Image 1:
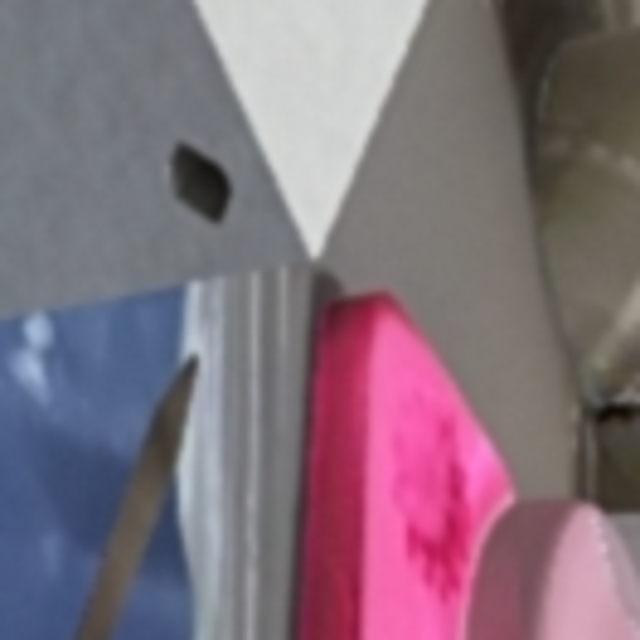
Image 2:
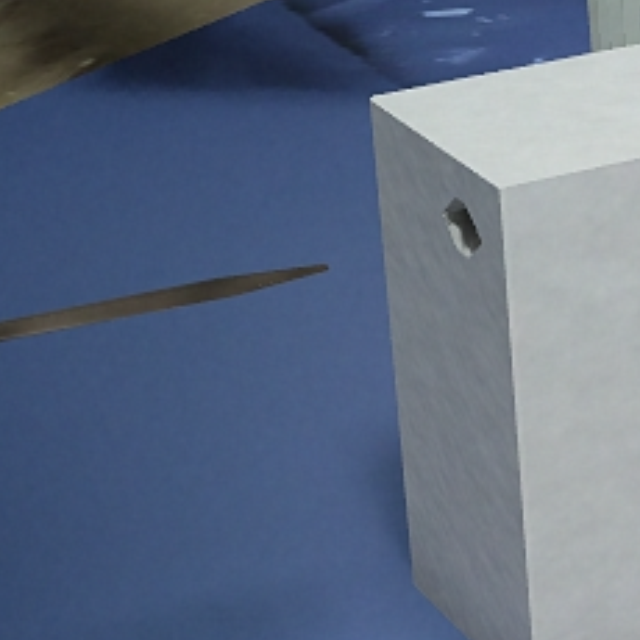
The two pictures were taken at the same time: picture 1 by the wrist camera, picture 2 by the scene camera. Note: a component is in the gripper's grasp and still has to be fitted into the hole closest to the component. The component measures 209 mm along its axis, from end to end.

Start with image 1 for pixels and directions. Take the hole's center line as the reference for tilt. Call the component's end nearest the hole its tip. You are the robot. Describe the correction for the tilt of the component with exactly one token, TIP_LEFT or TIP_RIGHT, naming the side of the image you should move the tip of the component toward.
TIP_RIGHT
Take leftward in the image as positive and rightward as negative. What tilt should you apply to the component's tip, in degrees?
-3.4°
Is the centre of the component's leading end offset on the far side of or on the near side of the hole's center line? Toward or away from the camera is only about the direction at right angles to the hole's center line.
far side
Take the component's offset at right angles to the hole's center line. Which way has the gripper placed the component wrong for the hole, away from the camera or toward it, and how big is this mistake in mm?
Away from the camera, 3.6 mm.
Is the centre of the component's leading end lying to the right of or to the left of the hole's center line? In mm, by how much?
6.3 mm right
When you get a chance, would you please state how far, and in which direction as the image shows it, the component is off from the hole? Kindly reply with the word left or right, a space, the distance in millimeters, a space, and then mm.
right 6.3 mm
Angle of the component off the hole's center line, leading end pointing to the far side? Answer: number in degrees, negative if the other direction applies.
-0.2
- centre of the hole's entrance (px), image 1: (199,183)
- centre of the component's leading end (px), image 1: (195,356)
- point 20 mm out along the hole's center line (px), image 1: (131,315)
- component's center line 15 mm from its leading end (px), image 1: (153,473)
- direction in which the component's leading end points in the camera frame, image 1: [0.27, -0.60, 0.76]
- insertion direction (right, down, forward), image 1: [0.32, -0.57, 0.76]
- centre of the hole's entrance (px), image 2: (462,228)
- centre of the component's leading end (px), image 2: (326,267)
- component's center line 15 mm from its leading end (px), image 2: (176,297)
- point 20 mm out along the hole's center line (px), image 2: (271,269)
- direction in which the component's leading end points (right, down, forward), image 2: [0.84, -0.20, 0.50]
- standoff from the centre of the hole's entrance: 17.0 mm
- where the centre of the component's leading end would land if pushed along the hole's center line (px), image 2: (490,230)
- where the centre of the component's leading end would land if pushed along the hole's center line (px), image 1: (248,243)
